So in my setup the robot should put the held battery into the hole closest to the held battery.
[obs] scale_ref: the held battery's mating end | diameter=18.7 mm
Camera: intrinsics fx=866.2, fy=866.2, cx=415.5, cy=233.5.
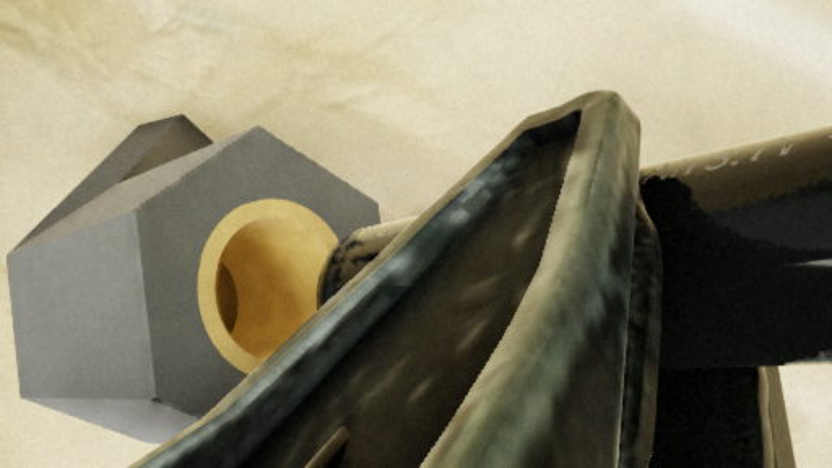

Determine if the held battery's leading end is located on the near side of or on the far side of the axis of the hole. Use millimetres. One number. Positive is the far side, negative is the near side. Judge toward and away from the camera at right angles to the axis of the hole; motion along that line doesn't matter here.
2.4

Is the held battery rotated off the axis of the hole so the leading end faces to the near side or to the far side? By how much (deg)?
0.7 degrees to the far side

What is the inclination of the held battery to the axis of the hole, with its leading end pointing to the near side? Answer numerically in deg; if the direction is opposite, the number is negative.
-0.7

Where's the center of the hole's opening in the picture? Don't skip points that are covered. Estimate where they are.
[280, 288]

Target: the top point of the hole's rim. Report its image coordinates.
[271, 216]

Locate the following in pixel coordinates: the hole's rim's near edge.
[215, 297]

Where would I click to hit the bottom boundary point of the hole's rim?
[289, 362]

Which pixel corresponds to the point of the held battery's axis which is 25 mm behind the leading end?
[519, 285]

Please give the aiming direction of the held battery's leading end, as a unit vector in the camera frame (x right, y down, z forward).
[-0.66, 0.12, 0.74]

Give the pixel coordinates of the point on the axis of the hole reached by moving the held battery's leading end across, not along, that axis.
[351, 277]

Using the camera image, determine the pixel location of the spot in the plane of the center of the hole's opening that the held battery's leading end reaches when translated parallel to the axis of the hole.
[297, 309]
